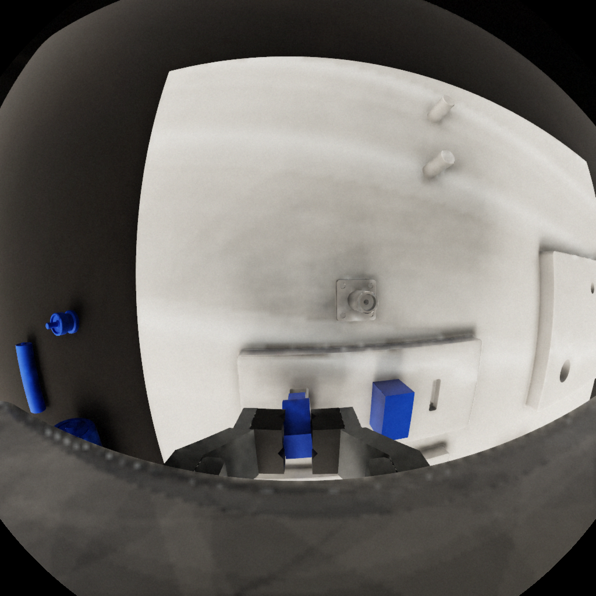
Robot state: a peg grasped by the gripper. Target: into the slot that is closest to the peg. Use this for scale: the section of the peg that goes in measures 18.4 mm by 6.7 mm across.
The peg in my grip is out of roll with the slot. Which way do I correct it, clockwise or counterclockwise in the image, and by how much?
Clockwise, by 5°.
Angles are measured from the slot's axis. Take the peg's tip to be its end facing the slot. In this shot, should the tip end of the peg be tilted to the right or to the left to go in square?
It should be tilted to the left.
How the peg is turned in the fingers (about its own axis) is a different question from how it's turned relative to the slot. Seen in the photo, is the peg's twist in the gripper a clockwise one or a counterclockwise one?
It's a counterclockwise twist.
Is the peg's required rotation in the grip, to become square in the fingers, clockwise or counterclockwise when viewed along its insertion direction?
Clockwise
